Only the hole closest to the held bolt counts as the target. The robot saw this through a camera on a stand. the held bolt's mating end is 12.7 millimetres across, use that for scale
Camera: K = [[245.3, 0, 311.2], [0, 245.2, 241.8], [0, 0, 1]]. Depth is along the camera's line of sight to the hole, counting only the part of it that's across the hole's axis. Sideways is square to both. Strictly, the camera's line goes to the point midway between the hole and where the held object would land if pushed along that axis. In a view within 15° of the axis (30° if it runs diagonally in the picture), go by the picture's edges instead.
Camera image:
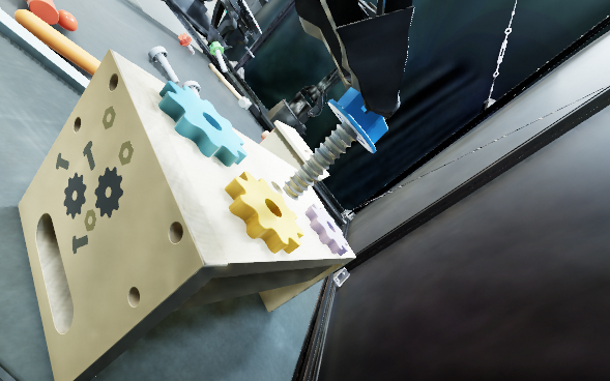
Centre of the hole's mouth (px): (273, 207)
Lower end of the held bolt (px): (289, 194)
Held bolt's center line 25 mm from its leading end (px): (321, 161)
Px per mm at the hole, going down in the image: 1.8
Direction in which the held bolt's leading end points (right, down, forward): [-0.70, 0.64, 0.32]
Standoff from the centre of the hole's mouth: 12.5 mm
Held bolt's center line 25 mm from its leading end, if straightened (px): (323, 165)
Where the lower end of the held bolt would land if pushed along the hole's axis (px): (274, 207)
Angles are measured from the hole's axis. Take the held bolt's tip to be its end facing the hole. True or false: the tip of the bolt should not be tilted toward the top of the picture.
False
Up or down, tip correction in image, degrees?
Up 5°
